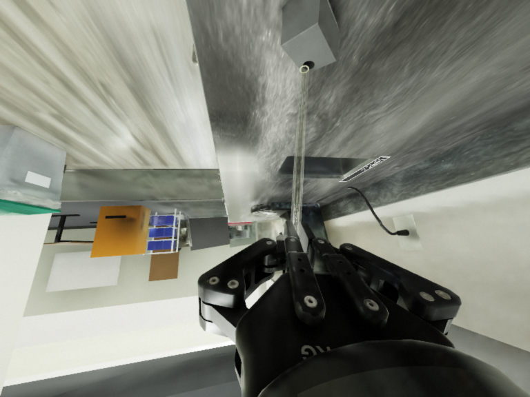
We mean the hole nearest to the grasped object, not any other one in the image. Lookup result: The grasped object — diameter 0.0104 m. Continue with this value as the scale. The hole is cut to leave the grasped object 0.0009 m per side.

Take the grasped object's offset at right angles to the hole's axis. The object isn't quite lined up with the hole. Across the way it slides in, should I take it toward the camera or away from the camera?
toward

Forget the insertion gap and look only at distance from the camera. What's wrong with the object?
Too far from the camera.

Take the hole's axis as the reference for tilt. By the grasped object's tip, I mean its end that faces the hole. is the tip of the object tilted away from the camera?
yes

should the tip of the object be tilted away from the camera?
no

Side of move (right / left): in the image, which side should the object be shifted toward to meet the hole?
Right

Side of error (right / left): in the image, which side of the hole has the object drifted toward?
Left
